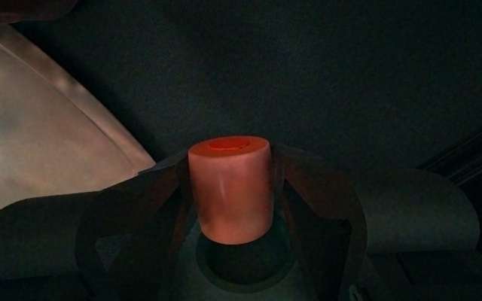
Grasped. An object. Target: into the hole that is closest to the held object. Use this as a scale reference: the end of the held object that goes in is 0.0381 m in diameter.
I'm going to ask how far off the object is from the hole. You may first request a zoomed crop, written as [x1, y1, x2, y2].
[110, 41, 370, 301]
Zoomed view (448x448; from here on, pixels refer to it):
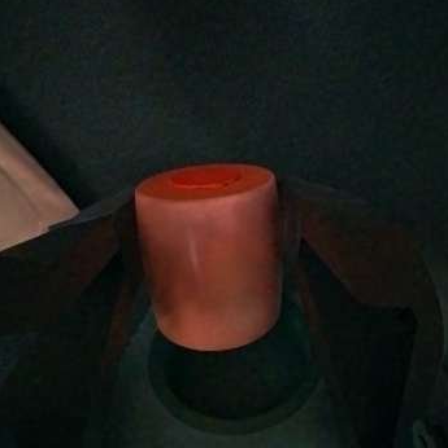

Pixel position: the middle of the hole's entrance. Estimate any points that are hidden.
[234, 345]

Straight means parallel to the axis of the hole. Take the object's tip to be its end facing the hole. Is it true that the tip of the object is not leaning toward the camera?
No

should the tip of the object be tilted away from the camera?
yes

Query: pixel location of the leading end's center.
[218, 309]

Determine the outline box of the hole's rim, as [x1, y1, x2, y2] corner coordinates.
[160, 293, 310, 419]

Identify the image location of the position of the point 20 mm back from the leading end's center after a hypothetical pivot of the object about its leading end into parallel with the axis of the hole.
[211, 254]

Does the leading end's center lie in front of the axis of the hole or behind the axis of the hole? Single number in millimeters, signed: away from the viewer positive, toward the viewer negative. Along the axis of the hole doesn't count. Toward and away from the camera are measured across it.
8.6

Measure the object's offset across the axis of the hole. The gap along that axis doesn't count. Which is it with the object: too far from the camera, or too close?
Too far from the camera, 8.6 mm.

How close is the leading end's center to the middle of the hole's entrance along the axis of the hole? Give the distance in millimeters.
5.9 mm

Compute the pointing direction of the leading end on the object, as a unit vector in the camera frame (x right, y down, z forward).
[0.08, 0.96, 0.28]

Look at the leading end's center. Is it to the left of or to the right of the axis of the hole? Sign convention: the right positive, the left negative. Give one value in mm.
-3.2

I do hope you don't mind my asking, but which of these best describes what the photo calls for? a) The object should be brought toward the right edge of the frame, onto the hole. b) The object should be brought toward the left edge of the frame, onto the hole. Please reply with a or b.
a

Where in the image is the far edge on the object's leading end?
[215, 278]

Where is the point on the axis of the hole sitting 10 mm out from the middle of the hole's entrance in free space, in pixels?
[231, 319]

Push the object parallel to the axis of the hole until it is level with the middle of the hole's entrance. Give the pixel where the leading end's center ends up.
[220, 323]

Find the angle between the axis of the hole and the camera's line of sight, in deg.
41 deg

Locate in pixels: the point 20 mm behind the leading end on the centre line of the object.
[212, 247]

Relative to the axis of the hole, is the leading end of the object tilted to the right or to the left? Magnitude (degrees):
Left, 1 deg

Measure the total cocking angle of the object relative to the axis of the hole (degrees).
10 deg
